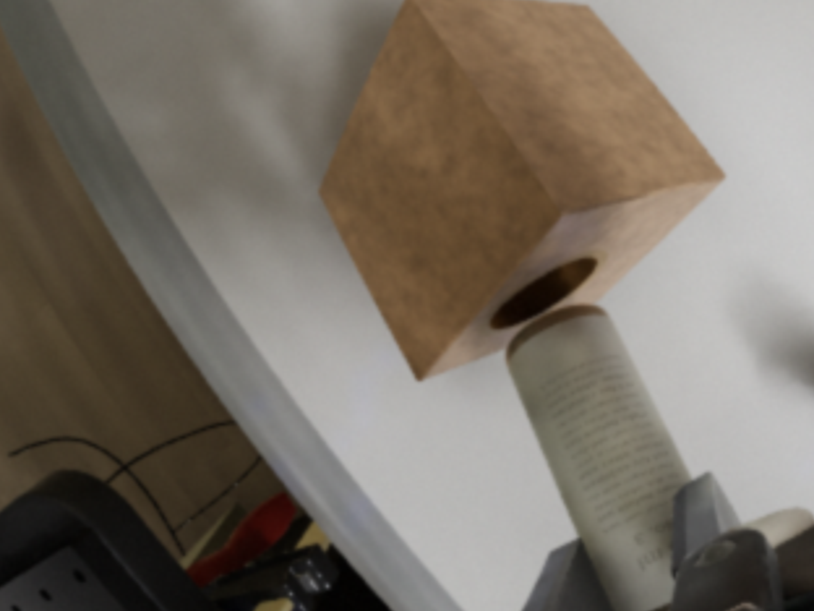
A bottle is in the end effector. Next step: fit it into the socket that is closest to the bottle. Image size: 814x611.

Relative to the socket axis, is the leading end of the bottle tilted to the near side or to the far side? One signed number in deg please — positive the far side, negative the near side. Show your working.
If it were straight, the bottle would be seen about 79° from end-on
It's seen about 65° from end-on
Its rear end leans 79 - 65 = 14° to the near side, so its leading end points to the far side
Answer: 14

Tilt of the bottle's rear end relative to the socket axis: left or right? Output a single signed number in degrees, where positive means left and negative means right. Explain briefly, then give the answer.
Leading end at (555, 333)
50 mm back along its center line: (657, 555)
If it were straight, that would be at (682, 539)
The difference has a component of 28.3 px left
At about 5.22 px/mm, that's 28.3 / 5.22 = 5.4 mm
Its rear end leans asin(5.4 / 50) = 6° that way, so its leading end points right
Answer: 6

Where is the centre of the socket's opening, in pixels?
(544, 294)

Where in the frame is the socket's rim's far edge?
(551, 307)

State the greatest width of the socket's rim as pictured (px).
126 px

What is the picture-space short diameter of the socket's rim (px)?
31 px

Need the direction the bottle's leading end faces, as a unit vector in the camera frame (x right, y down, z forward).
[-0.35, -0.78, 0.51]

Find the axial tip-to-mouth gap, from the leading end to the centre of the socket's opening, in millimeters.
8.5 mm

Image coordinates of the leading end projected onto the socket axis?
(565, 328)

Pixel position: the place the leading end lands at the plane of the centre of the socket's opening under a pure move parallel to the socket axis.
(534, 299)
